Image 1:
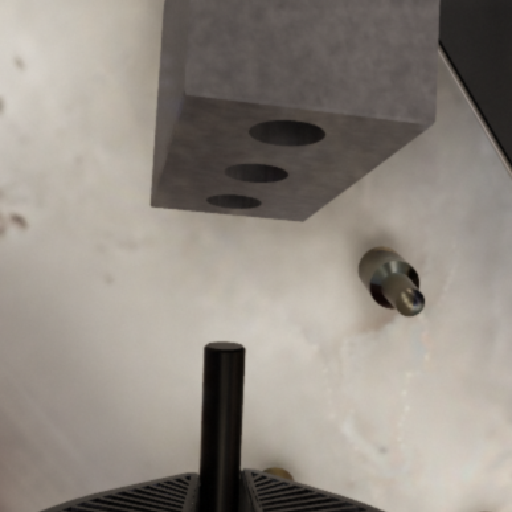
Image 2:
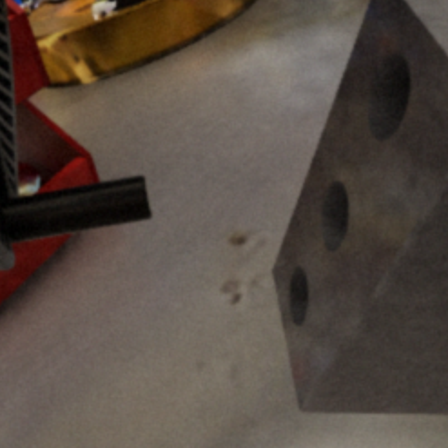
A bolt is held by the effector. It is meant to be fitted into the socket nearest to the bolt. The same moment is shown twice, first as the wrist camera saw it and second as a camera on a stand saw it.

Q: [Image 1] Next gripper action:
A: Swing the bolt's rear end 15° nearer to the camera, pivoting on its leading end. Move the bolt 4 mm to the right. Then push it straight in.
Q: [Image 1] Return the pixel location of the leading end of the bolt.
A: (224, 345)
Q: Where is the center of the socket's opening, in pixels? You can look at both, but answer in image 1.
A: (256, 173)
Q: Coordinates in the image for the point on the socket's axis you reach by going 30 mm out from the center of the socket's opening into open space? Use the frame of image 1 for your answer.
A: (247, 325)
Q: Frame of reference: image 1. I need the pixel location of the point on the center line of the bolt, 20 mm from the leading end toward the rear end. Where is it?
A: (221, 444)
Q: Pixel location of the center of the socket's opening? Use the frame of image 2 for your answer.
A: (334, 216)
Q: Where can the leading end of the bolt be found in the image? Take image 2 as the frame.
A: (149, 196)
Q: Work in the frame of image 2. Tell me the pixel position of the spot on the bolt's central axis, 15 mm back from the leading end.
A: (71, 210)
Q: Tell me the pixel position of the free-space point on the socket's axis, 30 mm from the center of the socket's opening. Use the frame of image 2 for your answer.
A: (172, 208)
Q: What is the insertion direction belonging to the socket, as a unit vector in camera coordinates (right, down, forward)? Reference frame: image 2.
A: [1.00, 0.04, 0.08]
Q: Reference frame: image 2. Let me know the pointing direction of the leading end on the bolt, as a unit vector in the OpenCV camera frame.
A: [0.98, -0.17, -0.07]
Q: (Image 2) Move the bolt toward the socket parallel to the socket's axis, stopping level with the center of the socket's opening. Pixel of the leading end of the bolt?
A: (327, 205)
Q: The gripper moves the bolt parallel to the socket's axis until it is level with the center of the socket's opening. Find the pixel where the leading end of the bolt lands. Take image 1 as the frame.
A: (234, 172)
